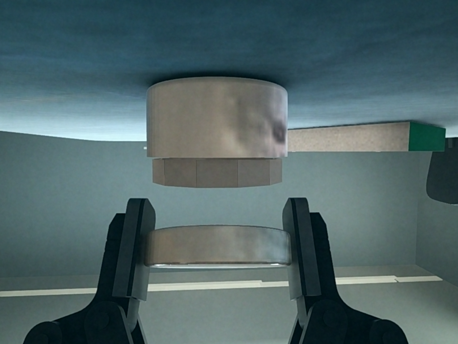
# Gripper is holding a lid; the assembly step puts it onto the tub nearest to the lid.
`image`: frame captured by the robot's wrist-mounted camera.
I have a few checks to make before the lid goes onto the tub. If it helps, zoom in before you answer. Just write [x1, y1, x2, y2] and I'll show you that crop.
[60, 74, 330, 344]
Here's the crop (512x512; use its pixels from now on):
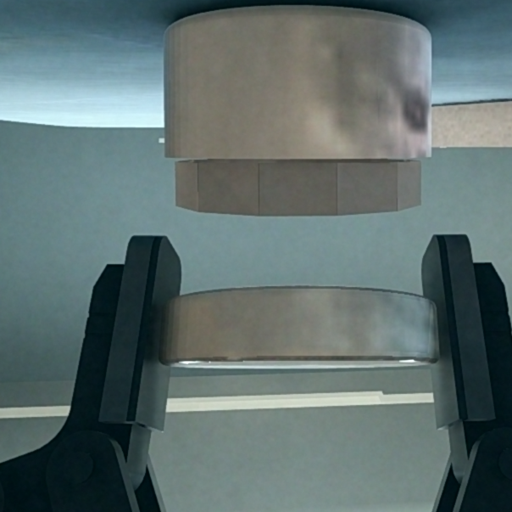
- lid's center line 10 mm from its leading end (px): [300, 352]
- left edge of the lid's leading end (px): [165, 305]
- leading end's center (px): [300, 305]
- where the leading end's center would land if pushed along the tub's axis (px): [300, 202]
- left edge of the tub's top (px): [178, 203]
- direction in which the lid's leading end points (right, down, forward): [-0.01, -0.95, 0.32]
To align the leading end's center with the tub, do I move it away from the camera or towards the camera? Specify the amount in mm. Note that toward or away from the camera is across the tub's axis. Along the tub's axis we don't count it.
Can't tell exactly from this view: somewhere between 1 mm towards and 9 mm away. I'd look again from closer, or from another side.
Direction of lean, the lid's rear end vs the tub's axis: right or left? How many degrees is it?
0°
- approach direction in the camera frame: [0.00, -1.00, -0.07]
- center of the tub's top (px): [299, 202]
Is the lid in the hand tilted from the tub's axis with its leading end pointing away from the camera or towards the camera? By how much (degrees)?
away, 22°
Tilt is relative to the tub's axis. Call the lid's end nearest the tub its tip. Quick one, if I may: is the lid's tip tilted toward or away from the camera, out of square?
Away
